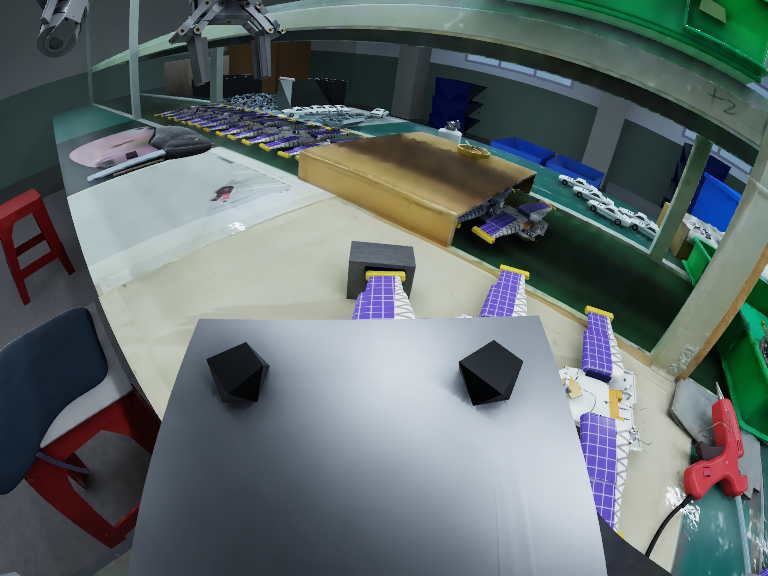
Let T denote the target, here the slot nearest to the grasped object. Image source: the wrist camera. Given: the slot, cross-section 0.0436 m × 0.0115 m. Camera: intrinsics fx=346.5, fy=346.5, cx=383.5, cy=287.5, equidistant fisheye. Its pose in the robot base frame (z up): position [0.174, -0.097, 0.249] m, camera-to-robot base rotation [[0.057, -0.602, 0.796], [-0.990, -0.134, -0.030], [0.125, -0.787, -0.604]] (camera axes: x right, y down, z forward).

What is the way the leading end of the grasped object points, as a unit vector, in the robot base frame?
[0.97, 0.03, -0.23]
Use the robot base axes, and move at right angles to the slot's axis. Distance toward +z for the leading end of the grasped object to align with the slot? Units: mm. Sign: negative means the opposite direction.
1
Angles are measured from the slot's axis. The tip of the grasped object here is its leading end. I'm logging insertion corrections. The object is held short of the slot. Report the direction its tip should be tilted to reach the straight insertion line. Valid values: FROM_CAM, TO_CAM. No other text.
TO_CAM
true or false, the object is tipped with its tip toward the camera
false
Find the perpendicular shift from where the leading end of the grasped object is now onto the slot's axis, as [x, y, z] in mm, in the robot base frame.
[0.0, 0.6, 0.6]
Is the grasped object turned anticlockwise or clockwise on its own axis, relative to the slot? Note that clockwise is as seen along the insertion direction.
anticlockwise
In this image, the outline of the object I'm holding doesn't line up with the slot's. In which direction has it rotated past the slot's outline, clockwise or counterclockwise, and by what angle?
Counterclockwise, 5°.
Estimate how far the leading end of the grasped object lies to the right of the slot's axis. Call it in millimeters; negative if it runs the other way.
0
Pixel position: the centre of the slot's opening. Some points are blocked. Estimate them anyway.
[384, 272]
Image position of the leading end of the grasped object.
[385, 274]
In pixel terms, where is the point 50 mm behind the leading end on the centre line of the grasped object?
[385, 294]
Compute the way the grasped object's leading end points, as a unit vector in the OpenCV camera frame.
[0.00, -0.41, 0.91]
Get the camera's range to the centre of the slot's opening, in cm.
36.5 cm
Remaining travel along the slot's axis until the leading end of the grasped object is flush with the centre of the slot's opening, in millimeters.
3 mm
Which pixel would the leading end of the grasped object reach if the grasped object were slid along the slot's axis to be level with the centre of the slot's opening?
[385, 272]
